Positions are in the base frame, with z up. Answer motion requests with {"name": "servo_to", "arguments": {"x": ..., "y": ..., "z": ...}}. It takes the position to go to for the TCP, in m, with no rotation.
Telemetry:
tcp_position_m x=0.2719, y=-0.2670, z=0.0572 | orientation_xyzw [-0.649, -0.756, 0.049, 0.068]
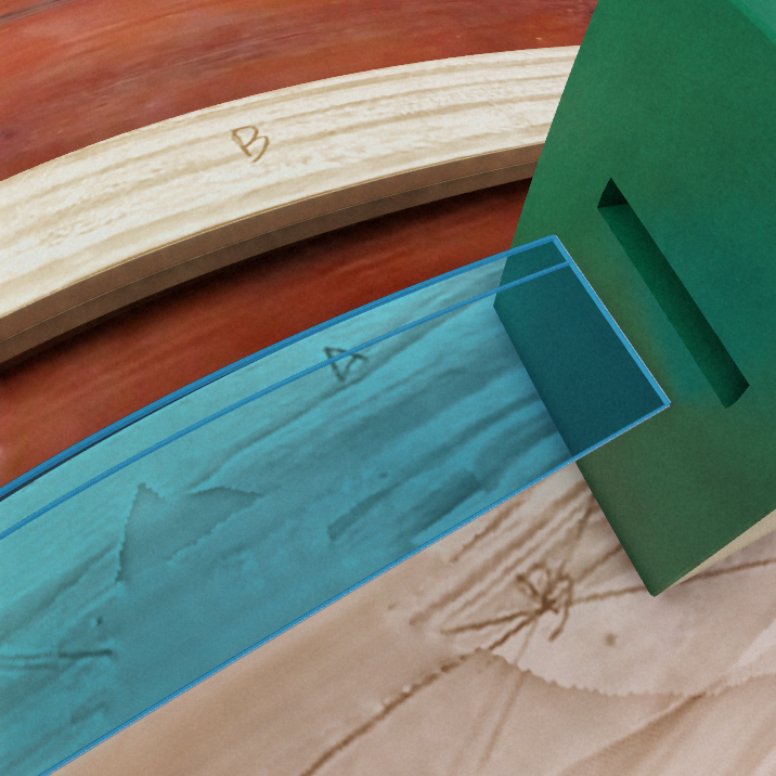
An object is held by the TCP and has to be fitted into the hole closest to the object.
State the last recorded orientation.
[-0.649, -0.756, 0.049, 0.068]
